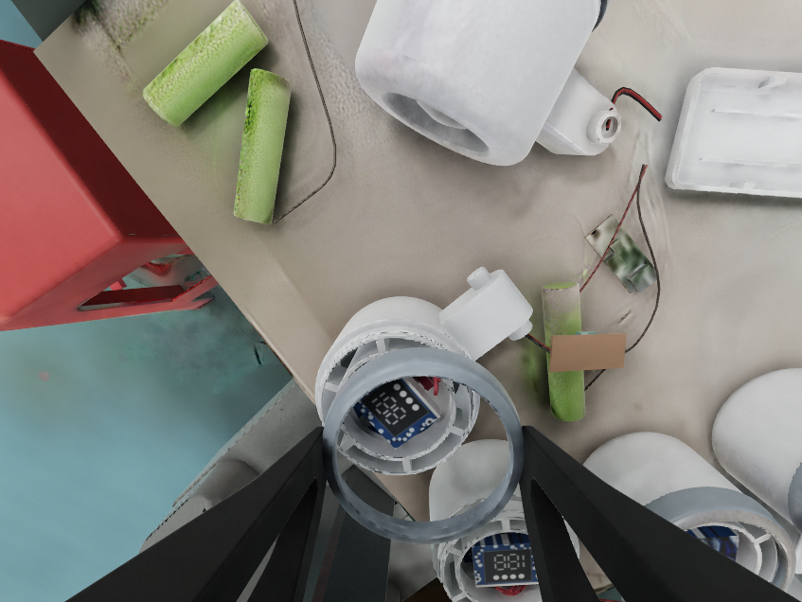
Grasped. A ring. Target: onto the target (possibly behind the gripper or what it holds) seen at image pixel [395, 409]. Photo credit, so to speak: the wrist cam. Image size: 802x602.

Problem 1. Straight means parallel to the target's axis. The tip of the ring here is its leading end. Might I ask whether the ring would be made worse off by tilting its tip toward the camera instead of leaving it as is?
No
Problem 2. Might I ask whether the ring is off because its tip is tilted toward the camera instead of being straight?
No
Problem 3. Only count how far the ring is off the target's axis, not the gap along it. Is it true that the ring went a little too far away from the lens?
Yes
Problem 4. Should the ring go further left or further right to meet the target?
left
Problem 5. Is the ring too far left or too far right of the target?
right
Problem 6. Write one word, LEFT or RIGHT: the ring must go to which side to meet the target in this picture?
LEFT
